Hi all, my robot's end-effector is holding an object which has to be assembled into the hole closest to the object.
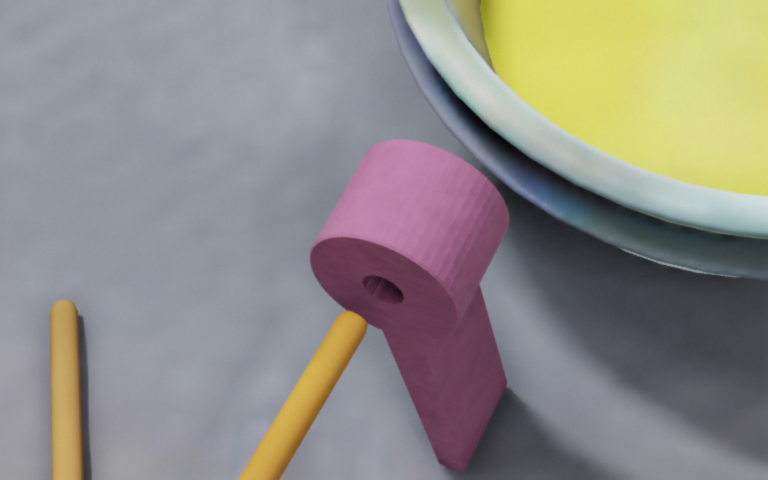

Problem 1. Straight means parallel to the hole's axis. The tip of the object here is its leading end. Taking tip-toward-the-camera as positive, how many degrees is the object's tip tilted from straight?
9.5 degrees

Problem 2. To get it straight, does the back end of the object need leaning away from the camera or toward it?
Toward the camera

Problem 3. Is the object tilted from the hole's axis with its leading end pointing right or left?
Right

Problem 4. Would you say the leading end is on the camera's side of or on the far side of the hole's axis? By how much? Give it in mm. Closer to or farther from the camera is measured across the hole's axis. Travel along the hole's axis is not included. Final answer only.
0.1 mm to the camera's side
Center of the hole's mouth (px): (383, 289)
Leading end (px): (356, 318)
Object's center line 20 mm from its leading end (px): (304, 403)
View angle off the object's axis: 72.5 degrees

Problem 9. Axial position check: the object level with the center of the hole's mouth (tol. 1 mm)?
No
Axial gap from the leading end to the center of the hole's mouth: 8.4 mm
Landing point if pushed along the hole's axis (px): (374, 284)
